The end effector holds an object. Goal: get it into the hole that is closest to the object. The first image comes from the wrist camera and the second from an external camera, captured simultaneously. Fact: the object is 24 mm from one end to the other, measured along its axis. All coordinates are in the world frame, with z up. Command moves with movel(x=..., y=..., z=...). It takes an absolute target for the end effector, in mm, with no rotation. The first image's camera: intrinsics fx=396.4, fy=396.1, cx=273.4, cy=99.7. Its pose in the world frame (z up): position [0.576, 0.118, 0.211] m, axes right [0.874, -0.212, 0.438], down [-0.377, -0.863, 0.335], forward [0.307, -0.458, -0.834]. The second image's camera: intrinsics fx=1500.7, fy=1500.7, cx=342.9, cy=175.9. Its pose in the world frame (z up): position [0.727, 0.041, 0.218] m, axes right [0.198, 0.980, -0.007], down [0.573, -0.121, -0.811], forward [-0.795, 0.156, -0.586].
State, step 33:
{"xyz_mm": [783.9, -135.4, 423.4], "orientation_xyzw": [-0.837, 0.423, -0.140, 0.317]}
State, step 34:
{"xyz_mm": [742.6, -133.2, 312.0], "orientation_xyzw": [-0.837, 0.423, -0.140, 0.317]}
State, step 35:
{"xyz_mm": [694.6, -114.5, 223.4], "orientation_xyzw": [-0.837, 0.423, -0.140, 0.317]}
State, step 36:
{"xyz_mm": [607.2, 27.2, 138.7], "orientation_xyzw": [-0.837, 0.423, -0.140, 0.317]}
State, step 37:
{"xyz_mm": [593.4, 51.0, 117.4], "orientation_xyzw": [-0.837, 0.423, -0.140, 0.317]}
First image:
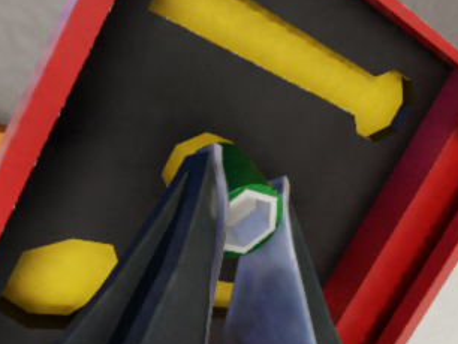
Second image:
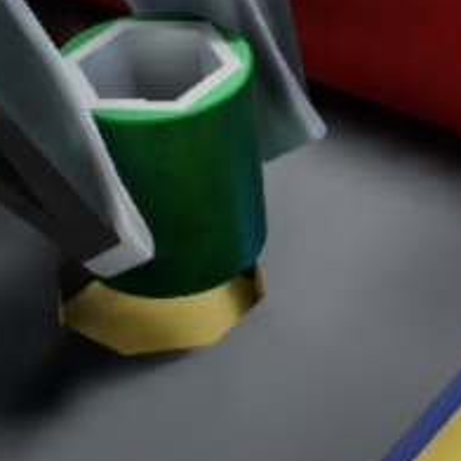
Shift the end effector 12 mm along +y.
movel(x=593.4, y=63.0, z=117.4)
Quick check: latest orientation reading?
[-0.837, 0.423, -0.140, 0.317]
